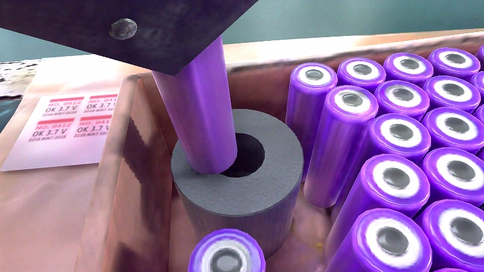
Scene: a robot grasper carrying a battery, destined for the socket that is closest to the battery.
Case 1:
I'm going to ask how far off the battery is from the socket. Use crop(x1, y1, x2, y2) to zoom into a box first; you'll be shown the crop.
crop(80, 20, 290, 230)
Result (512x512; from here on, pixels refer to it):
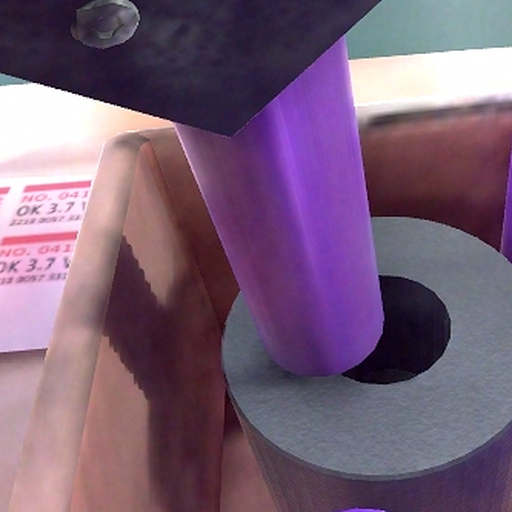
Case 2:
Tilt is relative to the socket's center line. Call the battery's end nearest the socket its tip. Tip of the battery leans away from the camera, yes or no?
Yes
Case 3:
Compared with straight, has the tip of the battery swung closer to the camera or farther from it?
farther
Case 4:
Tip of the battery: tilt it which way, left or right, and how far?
2° to the left
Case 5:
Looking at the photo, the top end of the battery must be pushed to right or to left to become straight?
right
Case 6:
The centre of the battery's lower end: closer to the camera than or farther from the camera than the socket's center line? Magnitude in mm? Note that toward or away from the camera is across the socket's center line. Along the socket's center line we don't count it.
Closer, 0.3 mm
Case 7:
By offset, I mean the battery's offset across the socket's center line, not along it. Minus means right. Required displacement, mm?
-8.8 mm
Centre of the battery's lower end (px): (323, 327)
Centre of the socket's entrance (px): (382, 326)
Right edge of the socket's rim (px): (450, 317)
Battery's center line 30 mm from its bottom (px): (284, 180)
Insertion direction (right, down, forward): [0.04, 0.66, 0.75]
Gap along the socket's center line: 2.2 mm
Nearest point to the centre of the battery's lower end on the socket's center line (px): (382, 317)
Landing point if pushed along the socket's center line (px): (325, 335)
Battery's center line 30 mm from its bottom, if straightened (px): (293, 168)
